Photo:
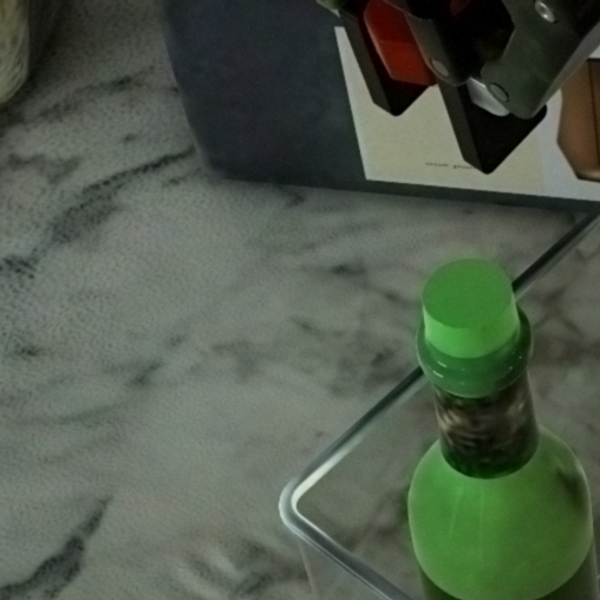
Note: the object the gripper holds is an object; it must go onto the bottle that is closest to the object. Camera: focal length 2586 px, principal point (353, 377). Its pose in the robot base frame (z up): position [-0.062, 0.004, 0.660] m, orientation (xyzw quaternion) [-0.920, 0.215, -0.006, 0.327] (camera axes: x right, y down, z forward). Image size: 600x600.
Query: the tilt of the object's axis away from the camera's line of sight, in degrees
39.1 deg

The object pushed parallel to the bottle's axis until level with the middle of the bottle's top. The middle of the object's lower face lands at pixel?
(465, 269)

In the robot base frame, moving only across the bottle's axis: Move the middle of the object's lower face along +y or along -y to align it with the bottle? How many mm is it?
-y, 6.7 mm

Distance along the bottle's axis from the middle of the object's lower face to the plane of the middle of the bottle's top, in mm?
78.4 mm

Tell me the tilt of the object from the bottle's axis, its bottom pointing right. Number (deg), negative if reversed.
8.1

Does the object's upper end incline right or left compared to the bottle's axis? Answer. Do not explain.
left

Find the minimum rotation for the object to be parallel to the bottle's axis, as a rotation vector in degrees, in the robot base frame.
[-4, 10, 0]

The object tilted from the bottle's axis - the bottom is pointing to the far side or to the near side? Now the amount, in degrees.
far side, 6.9 deg

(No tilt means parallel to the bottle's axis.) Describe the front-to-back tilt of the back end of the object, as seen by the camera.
Leaning toward the camera

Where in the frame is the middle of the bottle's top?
(466, 293)

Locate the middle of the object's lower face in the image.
(430, 39)

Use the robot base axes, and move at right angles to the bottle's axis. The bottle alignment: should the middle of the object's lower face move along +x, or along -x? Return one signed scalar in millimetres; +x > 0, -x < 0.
-2.7

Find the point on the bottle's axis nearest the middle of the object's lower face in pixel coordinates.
(432, 63)

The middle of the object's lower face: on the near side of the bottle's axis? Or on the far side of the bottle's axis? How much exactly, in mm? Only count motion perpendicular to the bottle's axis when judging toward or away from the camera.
far side, 7.3 mm

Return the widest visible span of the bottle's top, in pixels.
91 px

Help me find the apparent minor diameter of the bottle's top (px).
70 px
